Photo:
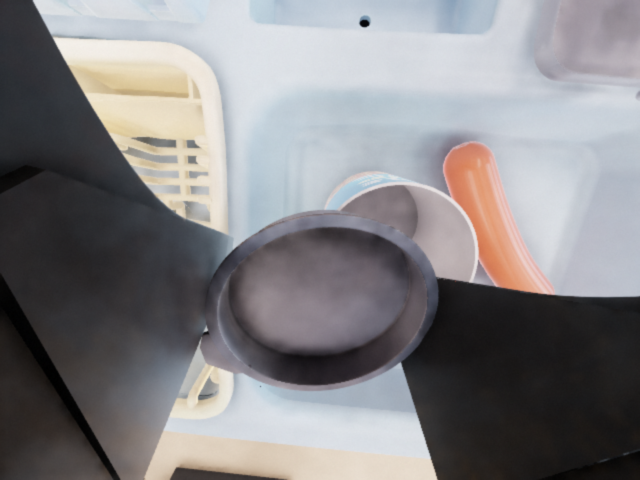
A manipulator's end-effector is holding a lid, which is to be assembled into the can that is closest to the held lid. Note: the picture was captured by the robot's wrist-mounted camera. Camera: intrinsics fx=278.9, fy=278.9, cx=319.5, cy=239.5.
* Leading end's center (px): (321, 293)
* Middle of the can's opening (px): (395, 262)
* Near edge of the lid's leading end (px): (297, 212)
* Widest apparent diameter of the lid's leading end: 184 px
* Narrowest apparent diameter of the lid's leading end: 144 px
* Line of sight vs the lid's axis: 40°
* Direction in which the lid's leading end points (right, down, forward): [-0.08, -0.49, 0.87]
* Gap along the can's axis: 20.9 mm
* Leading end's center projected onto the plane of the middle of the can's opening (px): (323, 269)
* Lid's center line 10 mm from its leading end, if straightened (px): (319, 309)

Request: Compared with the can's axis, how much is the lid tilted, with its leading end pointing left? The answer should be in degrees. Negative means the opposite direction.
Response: 4

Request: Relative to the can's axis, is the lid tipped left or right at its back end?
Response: Right

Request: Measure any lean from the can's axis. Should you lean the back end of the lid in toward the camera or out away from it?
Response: toward

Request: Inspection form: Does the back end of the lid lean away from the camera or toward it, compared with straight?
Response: The back end leans 15° away from the camera.

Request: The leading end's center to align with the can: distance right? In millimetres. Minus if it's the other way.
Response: 27.7

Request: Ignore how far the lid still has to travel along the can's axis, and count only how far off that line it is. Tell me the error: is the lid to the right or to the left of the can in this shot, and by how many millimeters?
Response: To the left, 27.7 millimeters
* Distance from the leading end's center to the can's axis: 27.9 mm
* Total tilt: 15°
